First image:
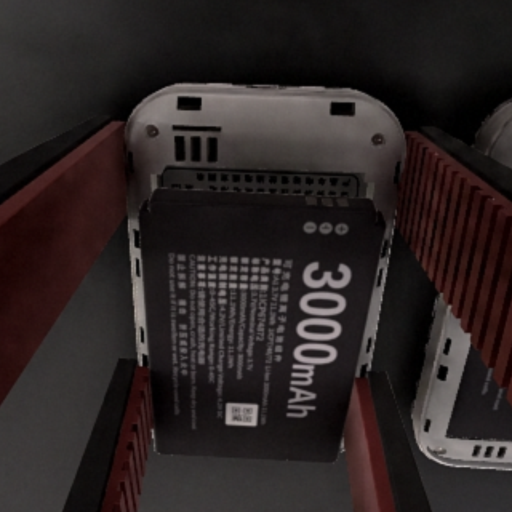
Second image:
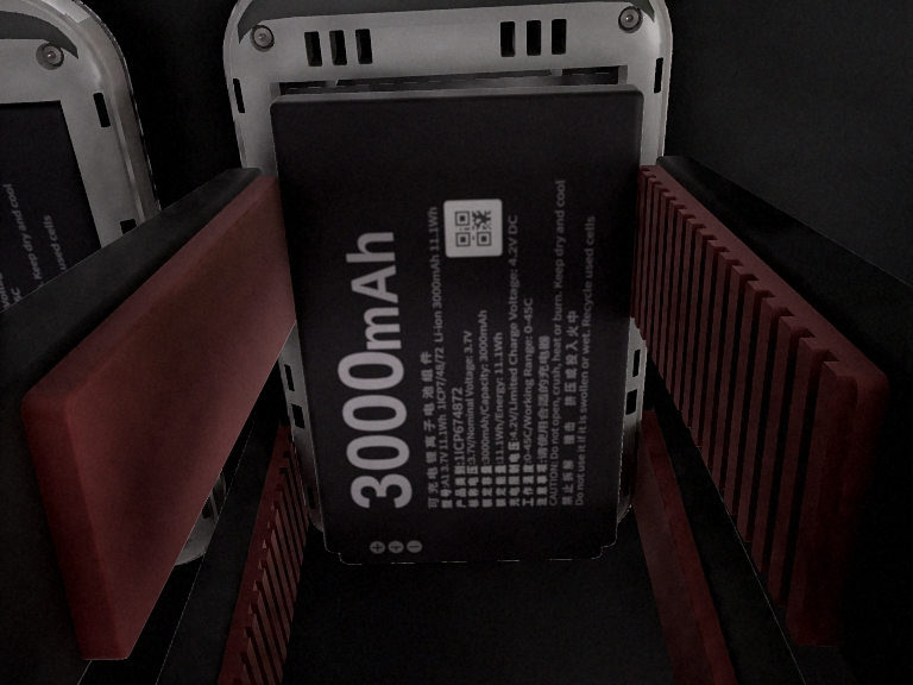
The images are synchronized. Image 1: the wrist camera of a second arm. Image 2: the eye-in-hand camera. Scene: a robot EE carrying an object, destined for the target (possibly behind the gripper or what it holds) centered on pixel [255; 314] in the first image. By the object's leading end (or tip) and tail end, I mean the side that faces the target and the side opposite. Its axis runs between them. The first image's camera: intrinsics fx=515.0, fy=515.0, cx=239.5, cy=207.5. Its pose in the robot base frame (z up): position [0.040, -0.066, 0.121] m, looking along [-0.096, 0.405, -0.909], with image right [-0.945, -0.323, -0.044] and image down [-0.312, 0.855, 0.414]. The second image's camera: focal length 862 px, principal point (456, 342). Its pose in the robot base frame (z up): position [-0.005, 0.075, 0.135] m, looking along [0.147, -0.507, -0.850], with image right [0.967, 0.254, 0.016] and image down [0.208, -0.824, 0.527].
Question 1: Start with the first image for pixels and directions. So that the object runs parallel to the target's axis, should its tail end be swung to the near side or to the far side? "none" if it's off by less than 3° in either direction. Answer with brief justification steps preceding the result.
If it were straight, the object would be seen about 38° from end-on
It's seen about 43° from end-on
Its tail end leans 43 - 38 = 5° to the far side, so its leading end points to the near side
Answer: near side

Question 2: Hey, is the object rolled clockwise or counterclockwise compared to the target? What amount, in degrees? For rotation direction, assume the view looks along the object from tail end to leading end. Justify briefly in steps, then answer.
Across its leading end, its midline runs from (151, 328) to (356, 338)
Matched to the target, that would run from (151, 329) to (356, 337)
So it's rolled about 1° clockwise
Answer: 1° clockwise

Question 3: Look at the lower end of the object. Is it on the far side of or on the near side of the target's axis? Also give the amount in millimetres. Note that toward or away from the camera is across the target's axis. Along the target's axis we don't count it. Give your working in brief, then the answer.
The first image: leading end at (253, 333), target at (255, 314)
The second image: leading end at (464, 341), target at (460, 317)
Let g be the gap along the axis, d the offset away from the first image's camera, and s the offset to the right in the first image
s ≈ -0.4 mm
In the first image it looks 4.4 mm out along the axis: 0.59 g + 0.81 d = 4.4
In the second image it looks 3.7 mm out along the axis: 0.5 g - 0.86 d + 0.02 s = 3.7
Solving: g = 7.4 mm, d = 0.0 mm
Answer: 0.0 mm

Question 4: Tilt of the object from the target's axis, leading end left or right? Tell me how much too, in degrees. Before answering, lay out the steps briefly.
Leading end at (253, 333)
10 mm back along its center line: (253, 365)
If it were straight, that would be at (252, 362)
The difference has a component of 0.6 px right
At about 4.55 px/mm, that's 0.6 / 4.55 = 0.1 mm
Its tail end leans asin(0.1 / 10) = 1° that way, so its leading end points left
Answer: 1° left

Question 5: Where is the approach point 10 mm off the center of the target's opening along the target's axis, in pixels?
(255, 339)

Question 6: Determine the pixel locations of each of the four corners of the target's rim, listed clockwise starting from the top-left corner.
(148, 161), (378, 170), (339, 433), (162, 424)

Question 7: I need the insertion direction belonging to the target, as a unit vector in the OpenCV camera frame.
[0.04, -0.41, 0.91]

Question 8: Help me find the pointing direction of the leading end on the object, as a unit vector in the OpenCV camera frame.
[0.03, -0.50, 0.87]

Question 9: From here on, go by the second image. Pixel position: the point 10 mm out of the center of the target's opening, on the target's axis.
(461, 350)

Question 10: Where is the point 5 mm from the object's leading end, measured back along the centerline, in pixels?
(464, 356)

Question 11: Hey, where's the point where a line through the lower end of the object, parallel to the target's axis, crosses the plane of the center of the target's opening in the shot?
(463, 317)

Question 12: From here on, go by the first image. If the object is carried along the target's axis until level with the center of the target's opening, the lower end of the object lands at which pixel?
(254, 314)

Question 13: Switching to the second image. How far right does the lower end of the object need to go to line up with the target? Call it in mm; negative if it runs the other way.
-0.4
